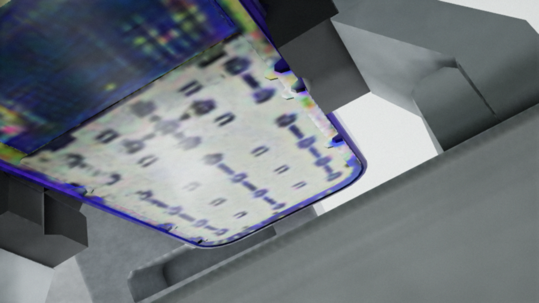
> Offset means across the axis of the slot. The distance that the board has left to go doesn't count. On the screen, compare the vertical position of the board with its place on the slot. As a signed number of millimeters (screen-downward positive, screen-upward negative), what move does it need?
+16 mm
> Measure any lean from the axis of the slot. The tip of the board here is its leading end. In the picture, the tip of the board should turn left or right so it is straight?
left
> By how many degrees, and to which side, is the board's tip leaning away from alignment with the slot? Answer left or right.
13 degrees, right
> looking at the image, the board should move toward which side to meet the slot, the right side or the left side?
the left side
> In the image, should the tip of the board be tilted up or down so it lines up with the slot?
up
